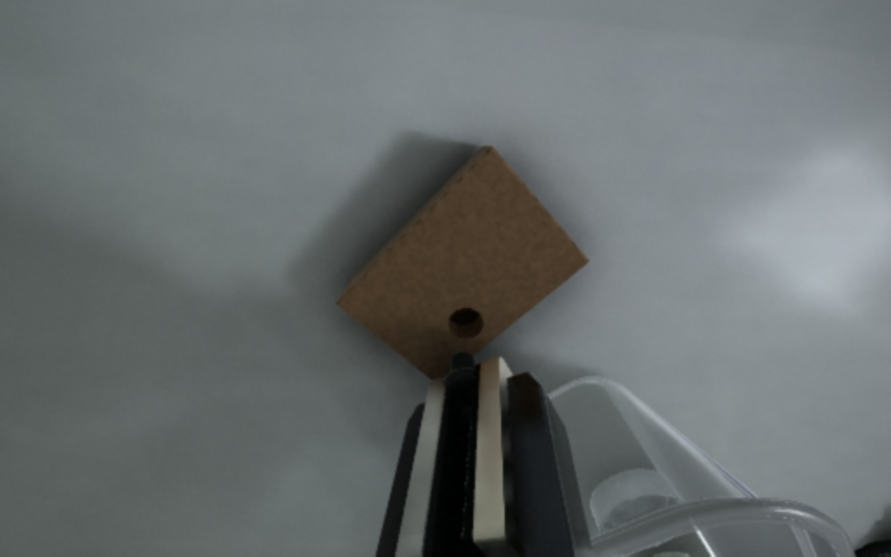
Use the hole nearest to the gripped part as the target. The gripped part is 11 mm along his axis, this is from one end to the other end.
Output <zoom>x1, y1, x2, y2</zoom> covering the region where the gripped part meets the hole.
<zoom>390, 280, 570, 460</zoom>
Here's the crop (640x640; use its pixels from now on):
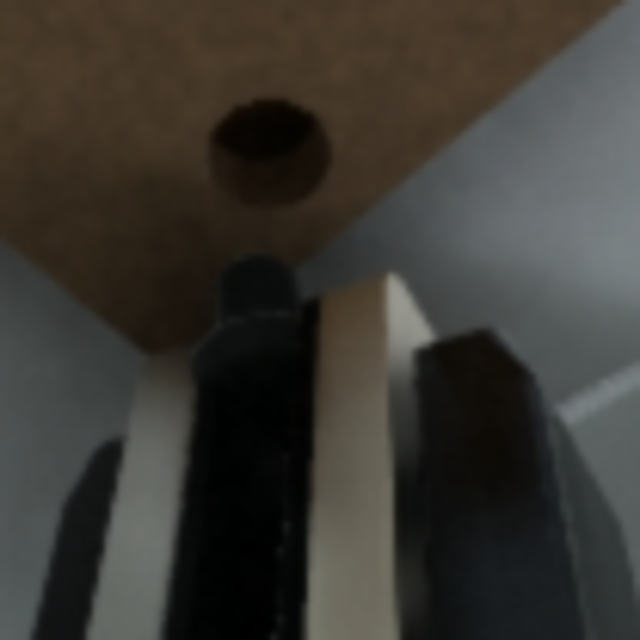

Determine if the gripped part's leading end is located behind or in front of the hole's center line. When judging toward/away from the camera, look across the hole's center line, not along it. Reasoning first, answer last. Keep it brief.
Leading end at [255, 279], hole at [268, 155]
Gap along the axis ≈ 2.6 mm
Pushed straight in, it lands at [253, 257]
Its miss has a component of 98.6 px away from the viewer
Scale that way ≈ 11.88 px/mm
Offset = 98.6 / 11.88 = 8.3 mm
So: Behind

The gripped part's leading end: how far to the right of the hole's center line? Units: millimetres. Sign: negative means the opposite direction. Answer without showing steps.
-2.2

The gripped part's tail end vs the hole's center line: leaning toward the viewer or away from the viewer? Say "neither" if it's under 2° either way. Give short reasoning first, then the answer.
If it were straight, the gripped part would be seen about 36° from end-on
It's seen about 46° from end-on
Its tail end leans 46 - 36 = 10° away from the viewer, so its leading end points toward the viewer
So: Away
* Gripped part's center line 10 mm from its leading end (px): [269, 394]
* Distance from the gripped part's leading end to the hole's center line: 8.6 mm
